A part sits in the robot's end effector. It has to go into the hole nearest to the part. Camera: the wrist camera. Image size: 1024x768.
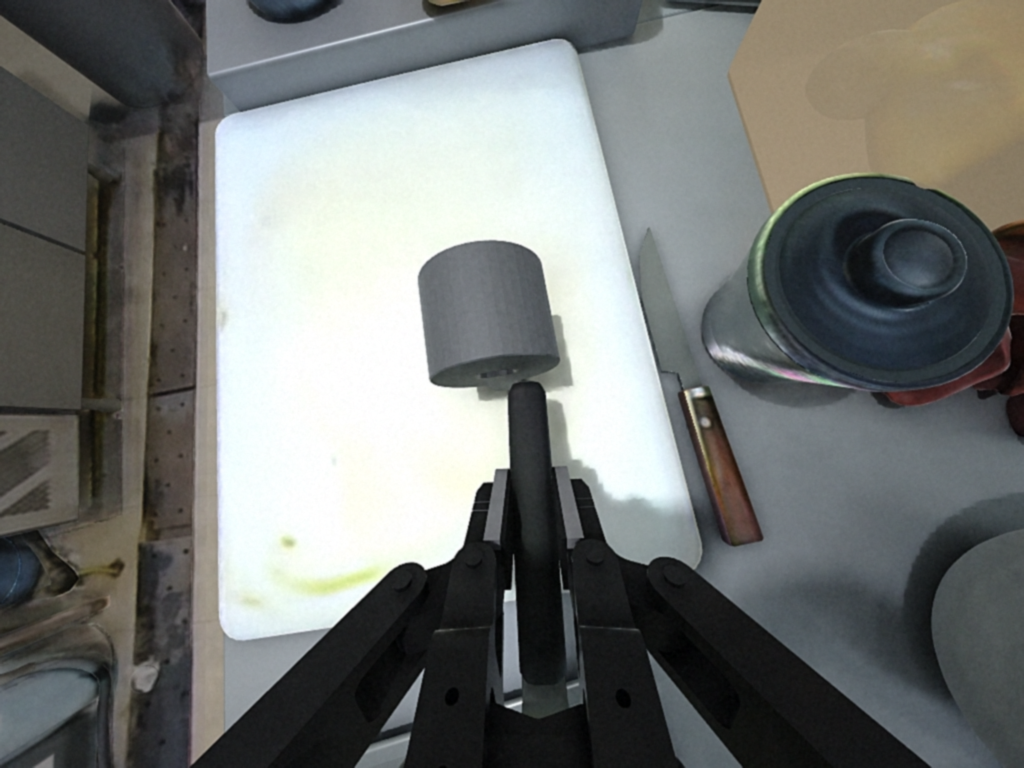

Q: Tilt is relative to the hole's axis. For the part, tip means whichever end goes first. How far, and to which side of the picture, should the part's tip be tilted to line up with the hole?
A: 6° to the left
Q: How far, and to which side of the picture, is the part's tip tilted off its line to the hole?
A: 6° to the right
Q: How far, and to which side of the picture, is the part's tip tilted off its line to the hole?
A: 6° to the right
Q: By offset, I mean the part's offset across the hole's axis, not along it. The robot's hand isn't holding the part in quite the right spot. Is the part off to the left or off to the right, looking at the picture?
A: It's off to the right.
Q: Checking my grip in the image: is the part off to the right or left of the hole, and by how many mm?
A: Right, 12.9 mm
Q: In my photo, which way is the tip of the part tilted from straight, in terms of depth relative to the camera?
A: Away from the camera
